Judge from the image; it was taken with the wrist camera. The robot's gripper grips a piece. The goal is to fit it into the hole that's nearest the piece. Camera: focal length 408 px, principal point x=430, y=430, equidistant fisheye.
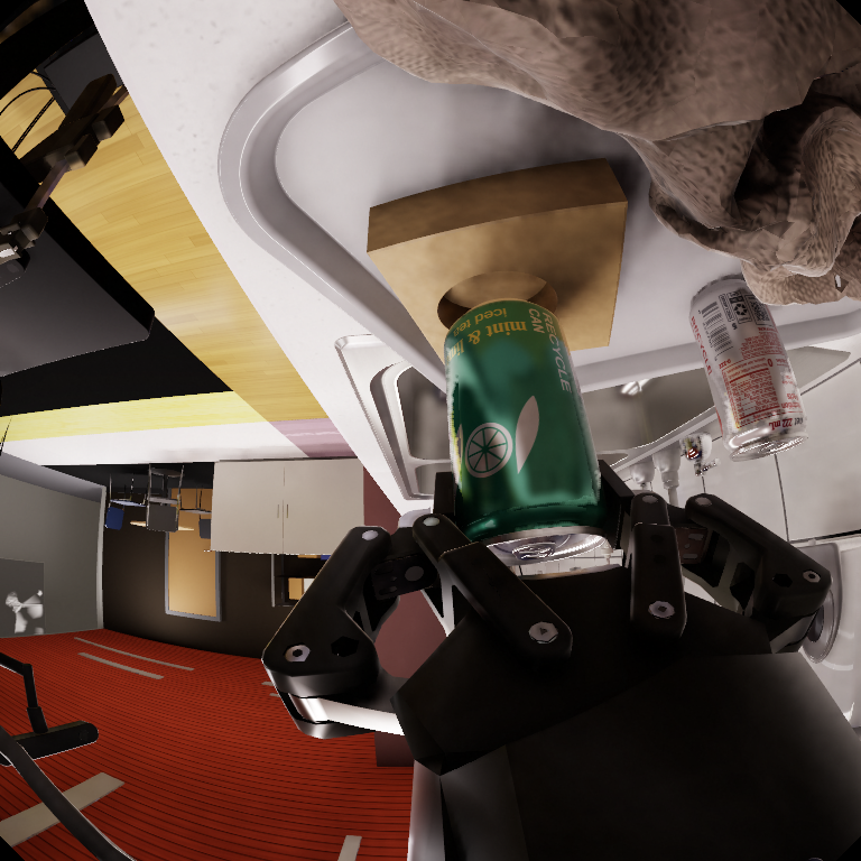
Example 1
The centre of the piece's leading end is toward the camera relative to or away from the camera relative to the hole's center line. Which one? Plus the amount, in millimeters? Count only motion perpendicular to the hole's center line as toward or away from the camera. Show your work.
Leading end at x=501, y=331, hole at x=498, y=309
Gap along the axis ≈ 11.5 mm
Pushed straight in, it lands at x=499, y=312
Its miss has a component of 3.2 px away from the camera
Scale that way ≈ 1.1 px/mm
Offset = 3.2 / 1.1 = 2.9 mm
Final answer: away, 2.9 mm

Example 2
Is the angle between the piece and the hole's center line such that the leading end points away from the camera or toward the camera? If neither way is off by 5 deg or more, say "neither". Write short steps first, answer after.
If it were straight, the piece would be seen about 60° from end-on
It's seen about 49° from end-on
Its tail end leans 60 - 49 = 11° toward the camera, so its leading end points away from the camera
Final answer: away

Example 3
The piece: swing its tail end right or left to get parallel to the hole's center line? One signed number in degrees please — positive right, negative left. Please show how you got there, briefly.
Leading end at x=501, y=331
50 mm back along its center line: x=517, y=421
If it were straight, that would be at x=514, y=430
The difference has a component of 4.4 px right
At about 2.33 px/mm, that's 4.4 / 2.33 = 1.9 mm
Its tail end leans asin(1.9 / 50) = 2° that way, so its leading end points left
Final answer: -2
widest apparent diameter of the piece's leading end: 97 px
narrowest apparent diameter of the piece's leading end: 64 px
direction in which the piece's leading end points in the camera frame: [-0.03, -0.88, 0.48]
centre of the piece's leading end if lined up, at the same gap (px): x=500, y=329
